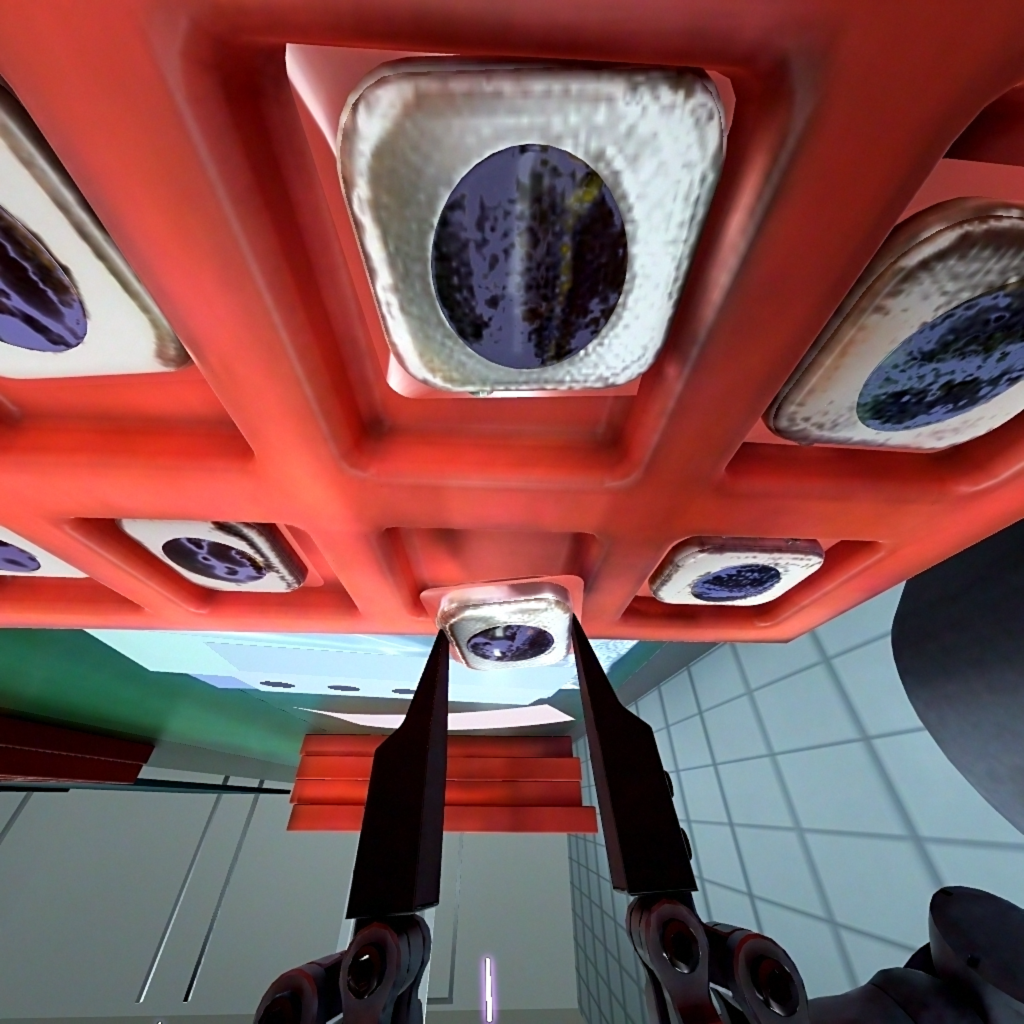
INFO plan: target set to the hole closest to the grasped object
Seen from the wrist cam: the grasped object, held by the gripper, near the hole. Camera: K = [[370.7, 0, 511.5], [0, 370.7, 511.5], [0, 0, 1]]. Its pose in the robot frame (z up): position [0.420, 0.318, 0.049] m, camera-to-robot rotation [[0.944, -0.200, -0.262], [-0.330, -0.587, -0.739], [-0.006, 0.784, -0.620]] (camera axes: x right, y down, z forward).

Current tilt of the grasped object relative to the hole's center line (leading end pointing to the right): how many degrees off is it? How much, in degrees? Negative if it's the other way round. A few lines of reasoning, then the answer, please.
Leading end at (509, 614)
10 mm back along its center line: (510, 644)
If it were straight, that would be at (508, 645)
The difference has a component of 1.8 px to the right
At about 3.31 px/mm, that's 1.8 / 3.31 = 0.5 mm
Its back end leans asin(0.5 / 10) = 3° that way, so its leading end points to the left
Final answer: -3
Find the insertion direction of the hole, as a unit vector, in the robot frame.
[0.00, 0.00, -1.00]
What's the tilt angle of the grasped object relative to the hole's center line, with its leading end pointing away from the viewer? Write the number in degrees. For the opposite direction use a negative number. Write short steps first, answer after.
If it were straight, the grasped object would be seen about 67° from end-on
It's seen about 62° from end-on
Its back end leans 67 - 62 = 5° toward the viewer, so its leading end points away from the viewer
Final answer: 5
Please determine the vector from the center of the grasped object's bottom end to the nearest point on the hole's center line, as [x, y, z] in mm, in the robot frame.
[-2.3, 10.2, 0.0]
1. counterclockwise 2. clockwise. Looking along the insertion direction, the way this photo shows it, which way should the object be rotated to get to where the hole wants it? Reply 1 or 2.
2
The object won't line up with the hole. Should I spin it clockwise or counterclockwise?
Spin it 9° clockwise.
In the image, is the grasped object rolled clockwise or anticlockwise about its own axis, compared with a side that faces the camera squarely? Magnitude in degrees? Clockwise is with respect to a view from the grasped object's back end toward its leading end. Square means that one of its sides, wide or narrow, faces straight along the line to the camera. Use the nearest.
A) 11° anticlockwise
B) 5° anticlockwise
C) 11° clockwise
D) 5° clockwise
B
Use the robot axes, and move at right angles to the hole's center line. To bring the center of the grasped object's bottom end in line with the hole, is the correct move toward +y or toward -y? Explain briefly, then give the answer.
Move to the right ≈ -5.9 mm, along [0.93, -0.36, 0.00]
Move away from the viewer ≈ -8.6 mm, along [-0.36, -0.93, 0.00]
y: -5.9 × -0.36 + -8.6 × -0.93 = 10.1 mm
Final answer: +y
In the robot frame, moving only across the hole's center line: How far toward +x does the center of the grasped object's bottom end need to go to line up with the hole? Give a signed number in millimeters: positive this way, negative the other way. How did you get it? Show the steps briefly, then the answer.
Move to the right ≈ -5.9 mm, along [0.93, -0.36, 0.00]
Move away from the viewer ≈ -8.6 mm, along [-0.36, -0.93, 0.00]
x: -5.9 × 0.93 + -8.6 × -0.36 = -2.4 mm
Final answer: -2.4
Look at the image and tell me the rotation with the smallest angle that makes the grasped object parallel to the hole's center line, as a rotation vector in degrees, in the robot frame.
[3, -5, 0]
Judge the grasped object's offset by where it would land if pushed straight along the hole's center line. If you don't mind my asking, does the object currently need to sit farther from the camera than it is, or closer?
closer
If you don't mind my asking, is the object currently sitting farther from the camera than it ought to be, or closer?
farther
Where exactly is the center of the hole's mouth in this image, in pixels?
(491, 585)
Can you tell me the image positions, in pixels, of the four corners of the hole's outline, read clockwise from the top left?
(372, 526), (608, 534), (568, 624), (410, 620)
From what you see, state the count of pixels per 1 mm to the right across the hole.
3.2
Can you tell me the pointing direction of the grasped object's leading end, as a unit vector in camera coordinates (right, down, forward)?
[-0.05, -0.73, 0.68]
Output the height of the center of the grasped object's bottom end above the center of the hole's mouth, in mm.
5.6 mm
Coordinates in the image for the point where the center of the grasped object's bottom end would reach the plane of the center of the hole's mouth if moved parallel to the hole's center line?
(509, 598)
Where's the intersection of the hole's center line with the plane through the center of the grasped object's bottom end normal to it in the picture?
(490, 602)
